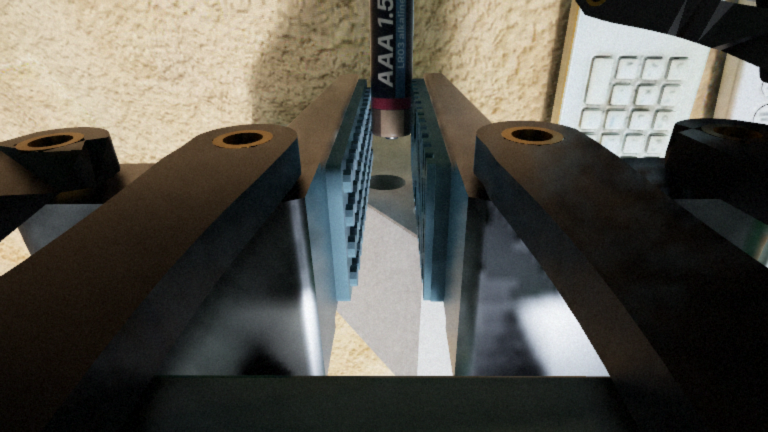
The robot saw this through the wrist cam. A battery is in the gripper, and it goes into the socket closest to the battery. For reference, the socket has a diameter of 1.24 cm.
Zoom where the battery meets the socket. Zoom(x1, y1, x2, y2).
zoom(260, 0, 560, 300)
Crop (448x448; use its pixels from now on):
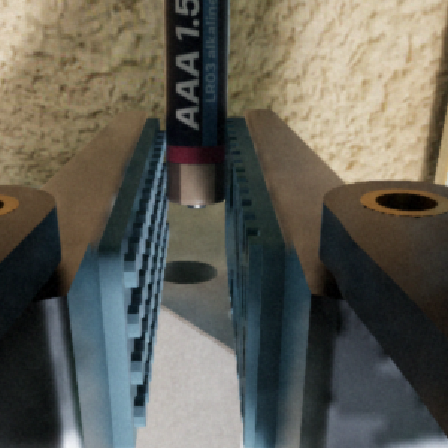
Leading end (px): [196, 206]
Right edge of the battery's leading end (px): [225, 206]
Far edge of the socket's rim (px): [185, 260]
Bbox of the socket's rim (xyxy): [153, 260, 217, 283]
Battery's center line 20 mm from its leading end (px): [196, 83]
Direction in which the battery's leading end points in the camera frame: [0.00, 0.93, 0.36]
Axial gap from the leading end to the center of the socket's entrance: 15 mm
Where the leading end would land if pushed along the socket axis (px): [194, 286]
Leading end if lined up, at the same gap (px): [186, 195]

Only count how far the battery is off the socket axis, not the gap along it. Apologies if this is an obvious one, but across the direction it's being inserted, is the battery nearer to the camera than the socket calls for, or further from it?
nearer

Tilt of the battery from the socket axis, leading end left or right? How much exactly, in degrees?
1° right
